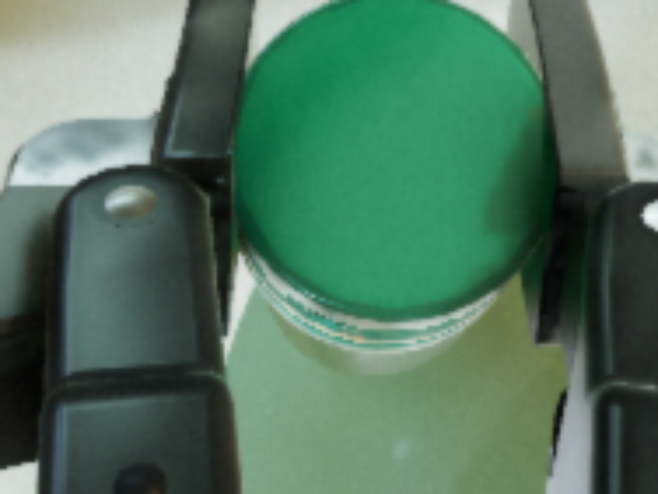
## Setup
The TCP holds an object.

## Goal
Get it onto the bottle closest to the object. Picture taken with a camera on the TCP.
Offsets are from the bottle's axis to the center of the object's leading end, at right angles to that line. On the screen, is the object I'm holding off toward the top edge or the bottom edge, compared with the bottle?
top
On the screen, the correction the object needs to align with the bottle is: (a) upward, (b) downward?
(b) downward
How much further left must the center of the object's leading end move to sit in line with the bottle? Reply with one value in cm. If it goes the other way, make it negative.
0.14
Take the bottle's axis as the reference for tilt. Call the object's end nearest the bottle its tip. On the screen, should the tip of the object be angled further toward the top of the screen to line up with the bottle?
No
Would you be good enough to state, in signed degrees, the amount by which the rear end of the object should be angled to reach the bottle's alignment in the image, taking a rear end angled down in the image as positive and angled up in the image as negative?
-3.9°
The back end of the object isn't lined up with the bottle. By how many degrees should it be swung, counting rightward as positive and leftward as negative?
-14.9°
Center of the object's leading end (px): [380, 202]
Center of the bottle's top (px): [376, 255]
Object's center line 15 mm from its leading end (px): [389, 167]
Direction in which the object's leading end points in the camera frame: [-0.08, 0.40, 0.91]
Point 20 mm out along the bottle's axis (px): [333, 201]
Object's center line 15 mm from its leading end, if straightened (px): [349, 158]
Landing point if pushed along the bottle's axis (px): [389, 214]
